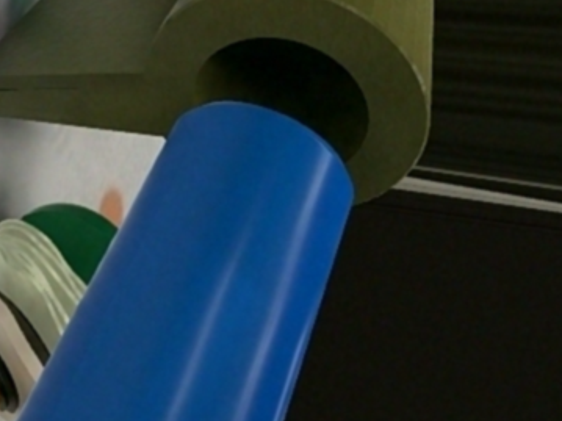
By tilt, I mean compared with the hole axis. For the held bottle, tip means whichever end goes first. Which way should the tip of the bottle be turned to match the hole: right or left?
Left
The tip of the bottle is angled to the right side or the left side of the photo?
It is angled to the right side.
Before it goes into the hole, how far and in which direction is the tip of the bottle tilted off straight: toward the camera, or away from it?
15.6° toward the camera
